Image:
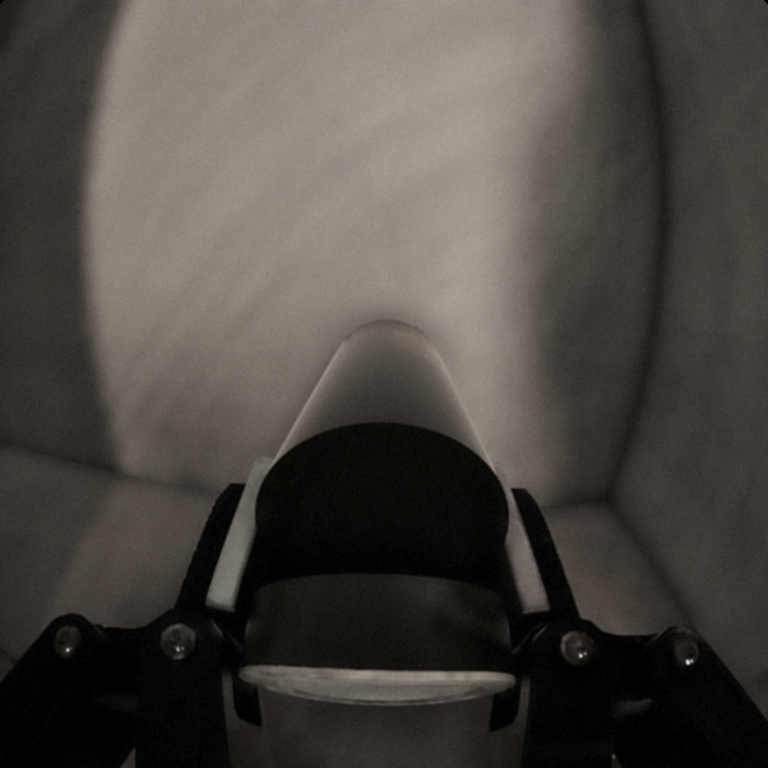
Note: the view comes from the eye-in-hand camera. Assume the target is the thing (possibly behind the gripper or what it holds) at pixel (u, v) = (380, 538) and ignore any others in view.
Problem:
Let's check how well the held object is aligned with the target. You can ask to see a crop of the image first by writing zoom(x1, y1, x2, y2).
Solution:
zoom(150, 308, 610, 768)
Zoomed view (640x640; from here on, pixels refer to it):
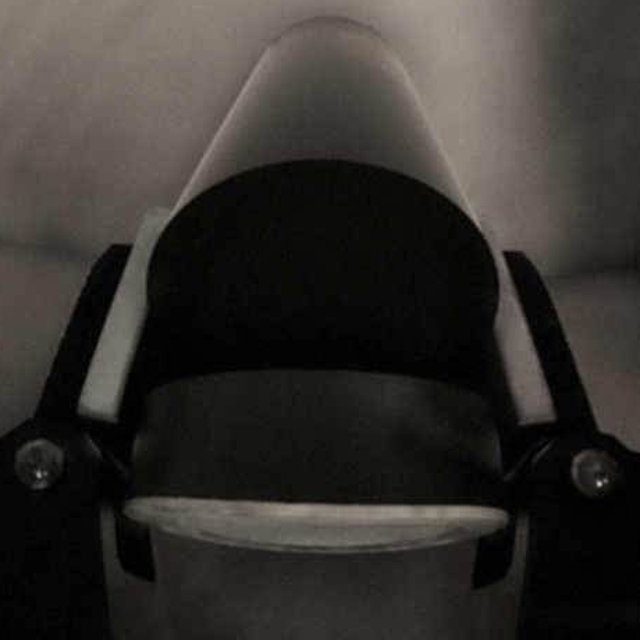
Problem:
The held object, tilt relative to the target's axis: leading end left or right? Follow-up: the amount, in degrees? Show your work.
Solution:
Leading end at (316, 436)
10 mm back along its center line: (314, 516)
If it were straight, that would be at (313, 508)
The difference has a component of 1.6 px right
At about 9.44 px/mm, that's 1.6 / 9.44 = 0.2 mm
Its back end leans asin(0.2 / 10) = 1° that way, so its leading end points left
Answer: Left, 1 degree
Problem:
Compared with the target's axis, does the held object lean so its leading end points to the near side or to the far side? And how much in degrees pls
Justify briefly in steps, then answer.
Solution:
If it were straight, the held object would be seen about 55° from end-on
It's seen about 73° from end-on
Its back end leans 73 - 55 = 18° to the far side, so its leading end points to the near side
Answer: Near side, 18 degrees
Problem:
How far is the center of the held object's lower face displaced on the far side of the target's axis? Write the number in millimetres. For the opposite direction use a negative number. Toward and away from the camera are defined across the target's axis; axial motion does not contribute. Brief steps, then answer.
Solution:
Leading end at (316, 436), target at (320, 320)
Gap along the axis ≈ 7.4 mm
Pushed straight on, it lands at (319, 391)
Its miss has a component of 70.5 px to the far side
Scale that way ≈ 5.54 px/mm
Offset = 70.5 / 5.54 = 12.7 mm
Answer: 12.7
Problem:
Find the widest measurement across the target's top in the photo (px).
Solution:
350 px
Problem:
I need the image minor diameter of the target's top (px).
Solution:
261 px
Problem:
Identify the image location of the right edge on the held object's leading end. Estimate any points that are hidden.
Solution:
(487, 431)
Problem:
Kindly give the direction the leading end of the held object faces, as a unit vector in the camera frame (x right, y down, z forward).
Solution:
[0.02, -0.59, 0.80]
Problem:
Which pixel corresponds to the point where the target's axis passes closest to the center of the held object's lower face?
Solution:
(318, 367)
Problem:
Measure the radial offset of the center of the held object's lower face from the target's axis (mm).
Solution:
12.7 mm
